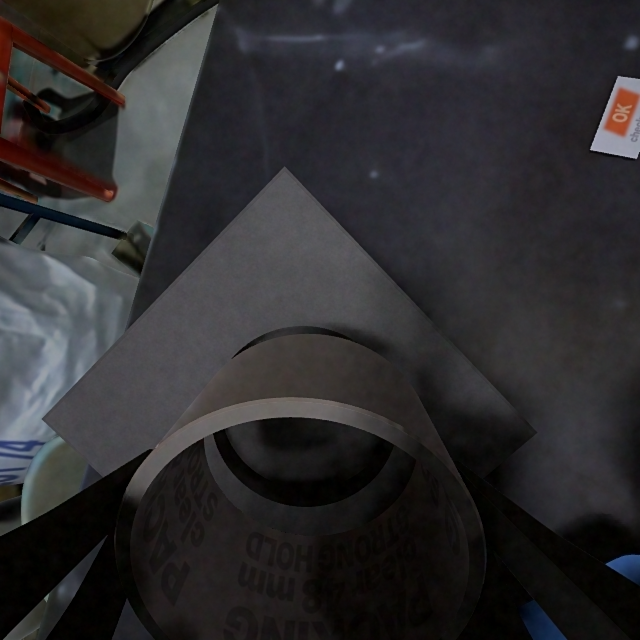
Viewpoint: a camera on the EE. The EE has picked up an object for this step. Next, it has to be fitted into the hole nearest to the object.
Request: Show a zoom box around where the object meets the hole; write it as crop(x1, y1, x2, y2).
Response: crop(110, 240, 490, 620)
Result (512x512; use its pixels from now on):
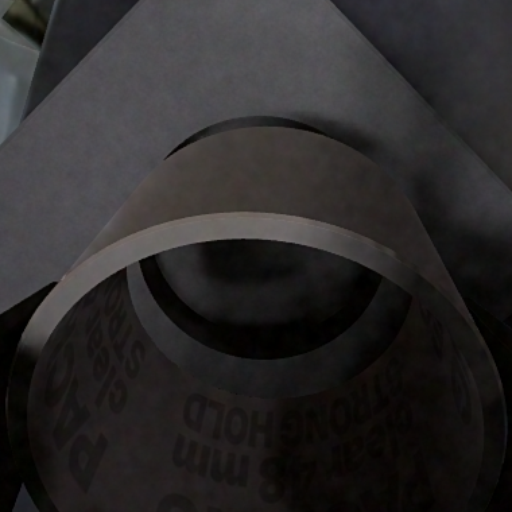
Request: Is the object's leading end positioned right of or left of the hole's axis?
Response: Right
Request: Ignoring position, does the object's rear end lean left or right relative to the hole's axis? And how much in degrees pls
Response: Right, 1.2°
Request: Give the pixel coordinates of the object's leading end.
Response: (269, 278)
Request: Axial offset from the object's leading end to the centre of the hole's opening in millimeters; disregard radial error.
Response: 34 mm
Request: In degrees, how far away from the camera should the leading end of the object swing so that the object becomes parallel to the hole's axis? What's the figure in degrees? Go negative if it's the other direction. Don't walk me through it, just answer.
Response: 7.0
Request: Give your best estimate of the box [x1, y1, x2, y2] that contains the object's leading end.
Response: [111, 125, 429, 409]
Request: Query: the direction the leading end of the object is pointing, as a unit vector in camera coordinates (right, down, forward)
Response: [0.03, -0.23, 0.97]
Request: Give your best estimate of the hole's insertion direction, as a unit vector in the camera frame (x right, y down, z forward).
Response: [0.03, -0.11, 0.99]
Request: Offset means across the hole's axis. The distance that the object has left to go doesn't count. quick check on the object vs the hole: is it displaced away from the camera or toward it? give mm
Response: toward the camera, 4 mm
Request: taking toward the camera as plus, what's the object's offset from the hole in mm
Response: +4 mm
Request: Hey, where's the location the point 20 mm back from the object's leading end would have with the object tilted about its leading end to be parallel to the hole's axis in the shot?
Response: (264, 320)
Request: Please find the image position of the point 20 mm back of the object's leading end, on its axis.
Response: (264, 330)
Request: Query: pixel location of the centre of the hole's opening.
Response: (261, 241)
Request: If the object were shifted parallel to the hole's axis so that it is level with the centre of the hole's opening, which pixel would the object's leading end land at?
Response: (275, 231)
